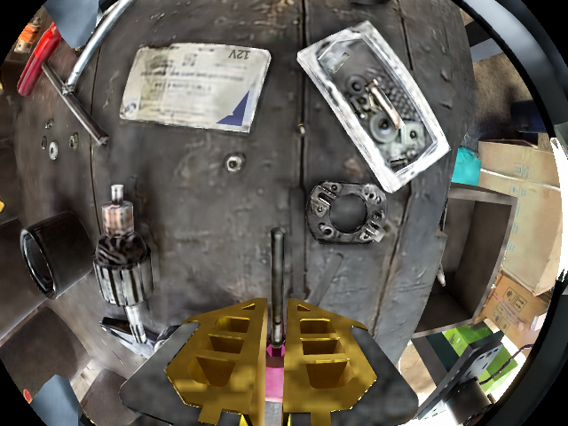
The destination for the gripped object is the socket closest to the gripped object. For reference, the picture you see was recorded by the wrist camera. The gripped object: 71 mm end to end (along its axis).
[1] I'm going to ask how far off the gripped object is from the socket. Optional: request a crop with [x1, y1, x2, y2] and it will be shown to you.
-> [230, 280, 330, 380]
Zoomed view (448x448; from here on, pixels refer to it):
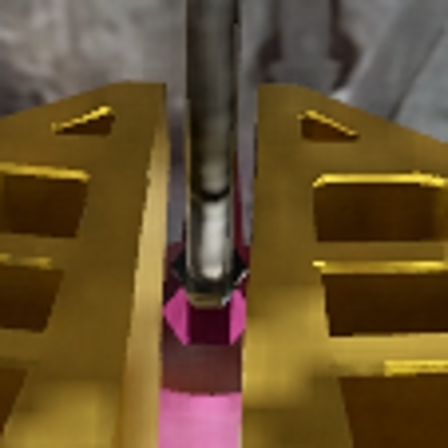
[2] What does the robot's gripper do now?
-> Tilt the gripped object's rear end 11° away from the viewer, pivoting on its leading end. Then push it straight in.
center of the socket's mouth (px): (208, 312)
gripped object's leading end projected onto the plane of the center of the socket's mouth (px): (208, 310)
